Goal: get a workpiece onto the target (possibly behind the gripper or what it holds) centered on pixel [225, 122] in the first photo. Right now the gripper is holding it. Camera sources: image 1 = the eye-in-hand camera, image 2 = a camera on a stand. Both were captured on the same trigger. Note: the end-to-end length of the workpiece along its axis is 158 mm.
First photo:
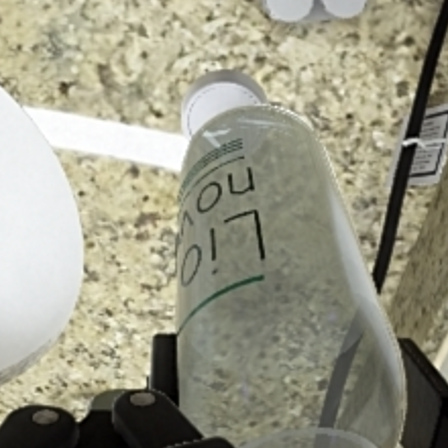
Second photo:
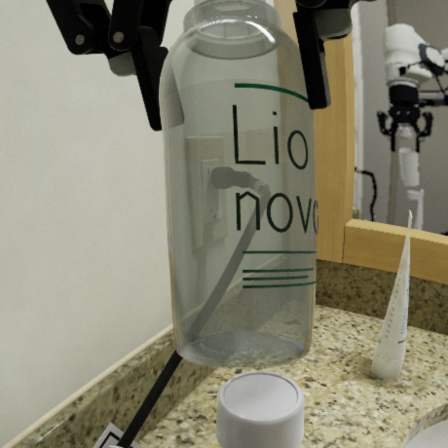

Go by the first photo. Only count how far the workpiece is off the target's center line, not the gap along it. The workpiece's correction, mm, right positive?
-9.7 mm

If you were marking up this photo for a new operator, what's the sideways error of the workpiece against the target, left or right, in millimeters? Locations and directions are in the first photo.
Right, 9.7 mm

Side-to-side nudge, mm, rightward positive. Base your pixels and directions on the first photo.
-9.7 mm

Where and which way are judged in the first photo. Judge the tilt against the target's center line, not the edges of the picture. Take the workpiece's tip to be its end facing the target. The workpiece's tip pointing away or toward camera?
toward

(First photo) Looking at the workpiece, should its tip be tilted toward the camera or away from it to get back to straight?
away

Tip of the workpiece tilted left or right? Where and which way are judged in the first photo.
Left

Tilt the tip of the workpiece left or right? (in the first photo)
Right

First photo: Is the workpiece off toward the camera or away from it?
away

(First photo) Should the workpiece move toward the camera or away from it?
toward

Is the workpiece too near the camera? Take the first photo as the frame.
No
